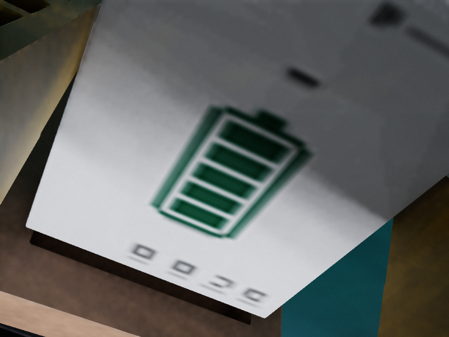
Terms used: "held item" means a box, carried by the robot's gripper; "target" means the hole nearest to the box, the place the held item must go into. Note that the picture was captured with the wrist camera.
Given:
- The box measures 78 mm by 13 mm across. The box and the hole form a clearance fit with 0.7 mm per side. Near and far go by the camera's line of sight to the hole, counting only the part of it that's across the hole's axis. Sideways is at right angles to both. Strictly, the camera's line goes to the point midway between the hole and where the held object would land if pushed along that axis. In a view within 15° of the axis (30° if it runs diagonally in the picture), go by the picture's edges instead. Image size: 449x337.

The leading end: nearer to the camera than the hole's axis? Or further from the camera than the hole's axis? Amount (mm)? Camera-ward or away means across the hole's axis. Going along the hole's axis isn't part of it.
4 mm nearer
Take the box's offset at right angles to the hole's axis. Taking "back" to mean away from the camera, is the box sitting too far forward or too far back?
too far forward
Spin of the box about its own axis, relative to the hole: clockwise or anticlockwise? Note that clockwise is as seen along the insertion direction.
clockwise
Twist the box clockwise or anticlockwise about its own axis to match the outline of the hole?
anticlockwise
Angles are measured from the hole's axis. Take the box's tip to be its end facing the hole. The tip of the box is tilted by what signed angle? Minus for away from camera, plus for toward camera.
-1.7°
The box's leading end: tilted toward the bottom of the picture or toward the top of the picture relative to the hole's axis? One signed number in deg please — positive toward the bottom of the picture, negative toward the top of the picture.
8.9
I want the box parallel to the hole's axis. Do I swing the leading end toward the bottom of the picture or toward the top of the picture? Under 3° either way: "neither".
up
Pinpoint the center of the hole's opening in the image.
(154, 267)
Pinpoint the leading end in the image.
(156, 258)
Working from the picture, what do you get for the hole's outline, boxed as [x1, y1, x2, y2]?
[28, 202, 253, 325]
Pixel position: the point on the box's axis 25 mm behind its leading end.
(188, 215)
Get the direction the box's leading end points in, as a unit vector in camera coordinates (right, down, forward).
[-0.44, 0.58, 0.69]
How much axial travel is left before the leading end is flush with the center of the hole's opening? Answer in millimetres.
11 mm
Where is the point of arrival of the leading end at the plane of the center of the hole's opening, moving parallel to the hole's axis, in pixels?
(141, 269)
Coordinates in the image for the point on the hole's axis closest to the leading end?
(169, 256)
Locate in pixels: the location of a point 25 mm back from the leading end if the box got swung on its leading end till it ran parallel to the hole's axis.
(198, 225)
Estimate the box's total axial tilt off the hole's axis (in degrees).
9.1
